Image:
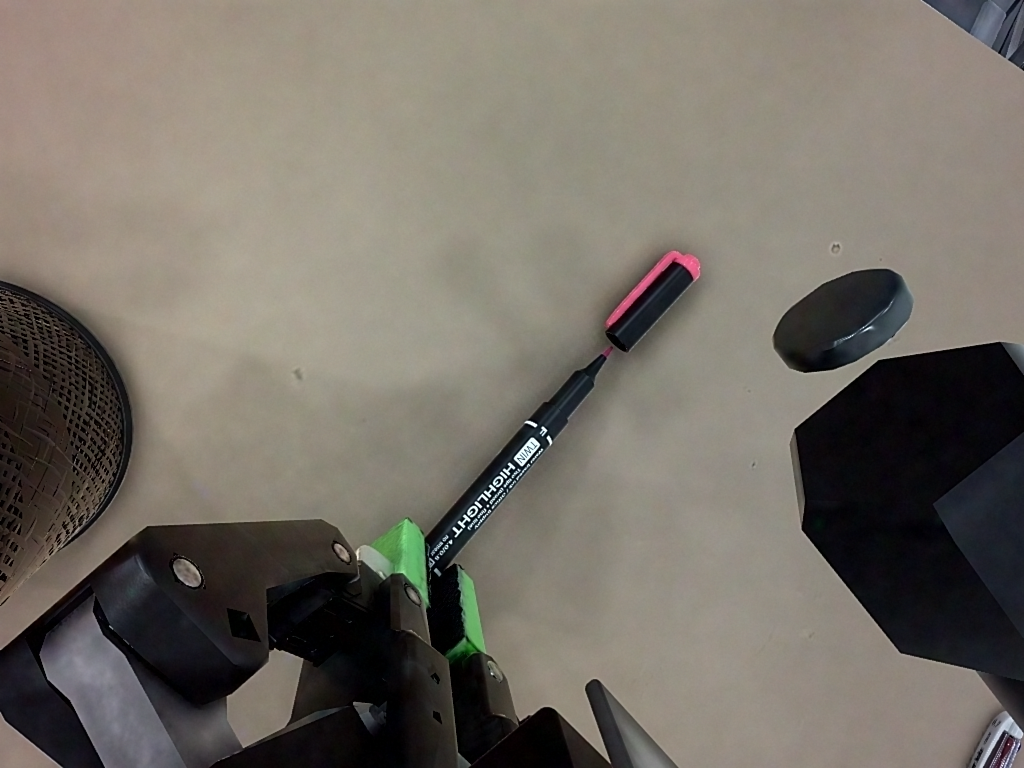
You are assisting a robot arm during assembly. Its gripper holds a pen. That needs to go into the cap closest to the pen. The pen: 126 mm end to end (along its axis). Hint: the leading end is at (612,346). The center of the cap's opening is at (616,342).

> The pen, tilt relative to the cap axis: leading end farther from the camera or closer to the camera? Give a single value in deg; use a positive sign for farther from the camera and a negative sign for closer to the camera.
14.4
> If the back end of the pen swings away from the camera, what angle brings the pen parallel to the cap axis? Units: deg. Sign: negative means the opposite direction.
14.4
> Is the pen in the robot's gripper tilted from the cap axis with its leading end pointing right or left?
Left
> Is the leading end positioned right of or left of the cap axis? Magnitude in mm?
0 mm
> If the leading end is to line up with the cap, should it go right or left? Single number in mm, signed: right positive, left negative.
0
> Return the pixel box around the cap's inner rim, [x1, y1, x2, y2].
[606, 332, 626, 351]
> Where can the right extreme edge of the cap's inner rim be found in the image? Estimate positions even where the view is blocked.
(626,350)
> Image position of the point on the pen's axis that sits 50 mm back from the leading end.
(517,457)
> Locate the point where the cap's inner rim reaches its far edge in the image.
(614,344)
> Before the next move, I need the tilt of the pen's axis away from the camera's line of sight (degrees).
61.8°
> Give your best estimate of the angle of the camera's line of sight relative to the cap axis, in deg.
75.7°
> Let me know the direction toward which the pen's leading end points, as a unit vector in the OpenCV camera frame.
[0.63, -0.69, 0.35]
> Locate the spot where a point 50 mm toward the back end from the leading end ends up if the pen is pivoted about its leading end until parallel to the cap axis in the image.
(508,456)
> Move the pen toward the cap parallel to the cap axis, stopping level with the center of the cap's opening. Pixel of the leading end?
(617,341)
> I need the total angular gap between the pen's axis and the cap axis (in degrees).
14.6°
